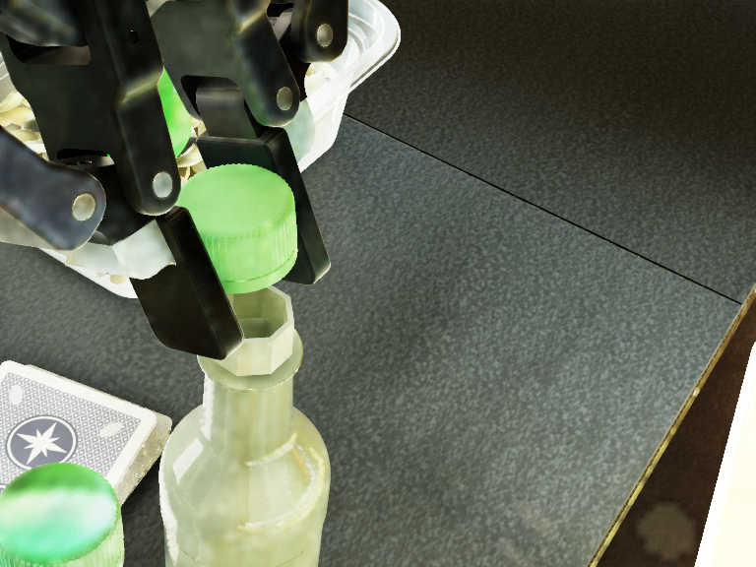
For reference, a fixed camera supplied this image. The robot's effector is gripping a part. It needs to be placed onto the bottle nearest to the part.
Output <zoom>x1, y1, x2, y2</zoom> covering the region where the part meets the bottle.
<zoom>70, 150, 370, 450</zoom>
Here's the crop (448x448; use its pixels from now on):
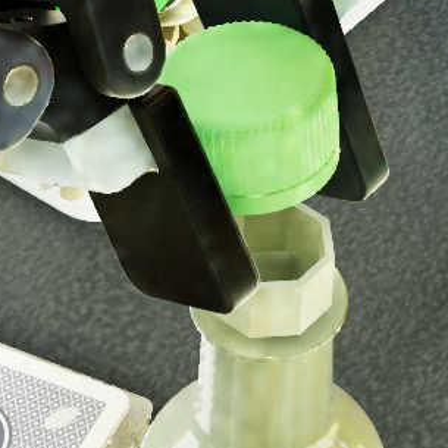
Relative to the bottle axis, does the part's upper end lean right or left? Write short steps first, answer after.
Leading end at (251, 155)
10 mm back along its center line: (246, 103)
If it were straight, that would be at (252, 106)
The difference has a component of 6.4 px left
At about 6.97 px/mm, that's 6.4 / 6.97 = 0.9 mm
Its upper end leans asin(0.9 / 10) = 5° that way, so its leading end points right
Answer: Left
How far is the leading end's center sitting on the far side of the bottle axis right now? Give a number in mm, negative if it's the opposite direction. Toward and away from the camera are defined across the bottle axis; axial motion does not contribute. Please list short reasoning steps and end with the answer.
Leading end at (251, 155), bottle at (271, 241)
Gap along the axis ≈ 27.1 mm
Pushed straight on, it lands at (248, 275)
Its miss has a component of 34.7 px to the near side
Scale that way ≈ 4.71 px/mm
Offset = 34.7 / 4.71 = 7.4 mm
Answer: -7.4
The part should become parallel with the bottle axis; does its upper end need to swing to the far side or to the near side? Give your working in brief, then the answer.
If it were straight, the part would be seen about 44° from end-on
It's seen about 49° from end-on
Its upper end leans 49 - 44 = 5° to the far side, so its leading end points to the near side
Answer: Near side
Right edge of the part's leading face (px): (339, 151)
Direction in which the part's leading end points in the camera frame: [0.00, 0.73, 0.68]
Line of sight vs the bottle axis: 42 degrees
